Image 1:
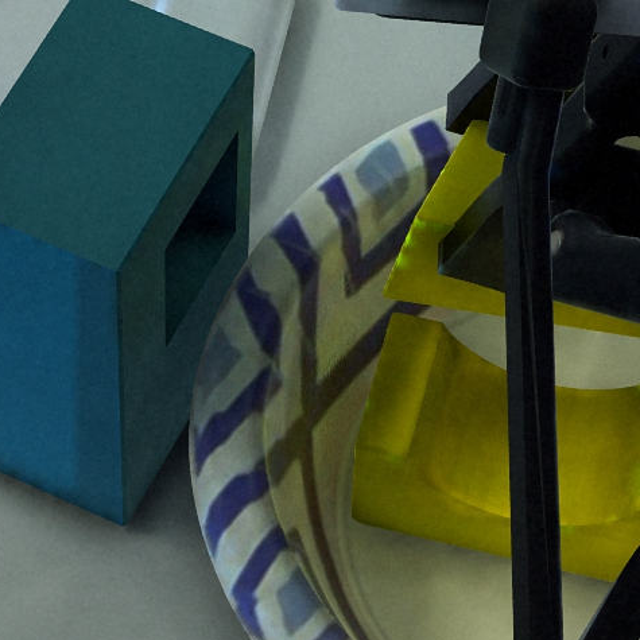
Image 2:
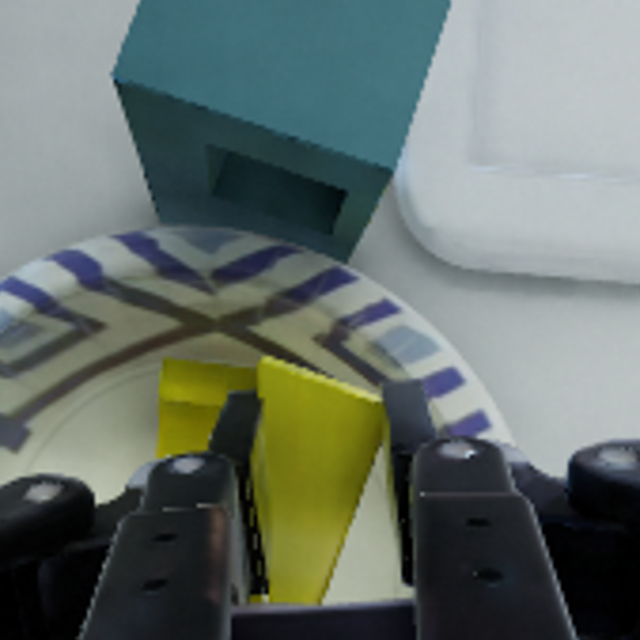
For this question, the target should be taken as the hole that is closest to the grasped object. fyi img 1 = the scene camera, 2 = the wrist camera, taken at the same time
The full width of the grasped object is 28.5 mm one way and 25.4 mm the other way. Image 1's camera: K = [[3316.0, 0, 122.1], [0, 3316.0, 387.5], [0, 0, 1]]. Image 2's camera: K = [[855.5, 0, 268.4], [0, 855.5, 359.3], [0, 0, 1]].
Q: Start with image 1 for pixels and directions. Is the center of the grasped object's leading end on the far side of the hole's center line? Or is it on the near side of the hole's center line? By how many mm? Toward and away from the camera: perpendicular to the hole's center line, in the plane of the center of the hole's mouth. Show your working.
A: Image 1: leading end at [428, 204], hole at [201, 240]
Image 2: leading end at [323, 378], hole at [273, 193]
Let g be the gap along the axis, d the offset away from image 1's camera, and s the offset downward in image 1
s ≈ -20.8 mm
In image 1 it looks 33.9 mm out along the axis: 0.97 g + 0.25 d = 33.9
In image 2 it looks 20.9 mm across the axis (right is positive): 0.59 d - 0.8 s = 20.9
Solving: g = 33.1 mm, d = 7.2 mm
Answer: Far side, 7.2 mm

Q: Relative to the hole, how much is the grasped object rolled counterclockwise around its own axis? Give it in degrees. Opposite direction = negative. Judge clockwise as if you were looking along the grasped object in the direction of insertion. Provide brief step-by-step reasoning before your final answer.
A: Across its leading end, its midline runs from [396, 258] to [459, 150]
Matched to the hole, that would run from [396, 257] to [459, 151]
So it's rolled about 1° counterclockwise
Answer: 1

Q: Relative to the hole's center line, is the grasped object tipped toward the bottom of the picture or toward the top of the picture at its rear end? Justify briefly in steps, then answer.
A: Leading end at [428, 204]
10 mm back along its center line: [479, 231]
If it were straight, that would be at [481, 225]
The difference has a component of 6.2 px toward the bottom of the picture
At about 5.81 px/mm, that's 6.2 / 5.81 = 1.1 mm
Its rear end leans asin(1.1 / 10) = 6° that way, so its leading end points toward the top of the picture
Answer: Down

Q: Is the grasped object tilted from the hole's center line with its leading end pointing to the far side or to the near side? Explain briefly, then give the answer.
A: If it were straight, the grasped object would be seen about 79° from end-on
It's seen about 87° from end-on
Its rear end leans 87 - 79 = 8° to the far side, so its leading end points to the near side
Answer: Near side

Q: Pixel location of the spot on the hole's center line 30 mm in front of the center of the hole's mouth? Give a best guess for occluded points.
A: [357, 305]

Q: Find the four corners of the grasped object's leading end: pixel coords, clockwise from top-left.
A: [478, 108], [442, 191], [379, 296], [414, 218]

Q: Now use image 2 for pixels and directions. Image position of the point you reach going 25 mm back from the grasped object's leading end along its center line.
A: [279, 500]

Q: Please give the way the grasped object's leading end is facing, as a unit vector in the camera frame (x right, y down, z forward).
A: [0.34, -0.94, -0.04]

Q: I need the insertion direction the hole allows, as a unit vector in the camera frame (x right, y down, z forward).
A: [0.32, -0.94, 0.13]

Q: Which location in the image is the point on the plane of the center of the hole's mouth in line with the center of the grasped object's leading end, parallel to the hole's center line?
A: [377, 219]

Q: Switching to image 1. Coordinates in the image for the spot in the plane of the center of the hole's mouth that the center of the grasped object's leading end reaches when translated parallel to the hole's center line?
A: [255, 134]

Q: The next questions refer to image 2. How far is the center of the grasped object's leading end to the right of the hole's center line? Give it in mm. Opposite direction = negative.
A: 21.2
